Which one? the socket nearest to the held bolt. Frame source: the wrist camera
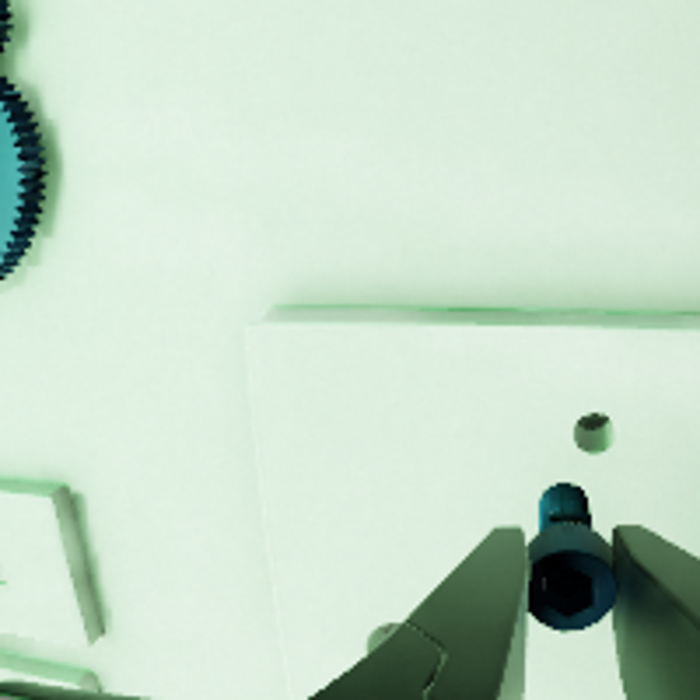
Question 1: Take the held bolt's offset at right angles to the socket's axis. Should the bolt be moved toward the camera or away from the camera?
away from the camera
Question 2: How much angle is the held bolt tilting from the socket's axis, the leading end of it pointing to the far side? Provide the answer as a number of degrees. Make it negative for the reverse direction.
1
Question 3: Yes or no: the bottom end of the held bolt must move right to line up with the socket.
yes
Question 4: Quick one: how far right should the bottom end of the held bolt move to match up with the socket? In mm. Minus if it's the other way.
6.9
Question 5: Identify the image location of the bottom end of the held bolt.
[563, 503]
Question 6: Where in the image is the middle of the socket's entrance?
[595, 433]
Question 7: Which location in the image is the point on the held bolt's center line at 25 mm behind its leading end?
[567, 582]
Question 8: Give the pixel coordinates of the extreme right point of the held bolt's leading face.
[589, 501]
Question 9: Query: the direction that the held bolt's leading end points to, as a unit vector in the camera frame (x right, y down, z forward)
[0.07, -0.28, 0.96]
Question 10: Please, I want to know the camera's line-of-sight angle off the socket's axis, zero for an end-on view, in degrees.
21 deg
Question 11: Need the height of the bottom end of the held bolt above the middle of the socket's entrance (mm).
38.2 mm
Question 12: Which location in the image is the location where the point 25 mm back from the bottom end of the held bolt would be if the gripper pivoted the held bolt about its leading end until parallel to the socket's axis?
[565, 584]
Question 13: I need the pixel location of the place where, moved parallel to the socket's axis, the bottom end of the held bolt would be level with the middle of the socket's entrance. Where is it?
[560, 422]
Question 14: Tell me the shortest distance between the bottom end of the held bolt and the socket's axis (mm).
7.6 mm
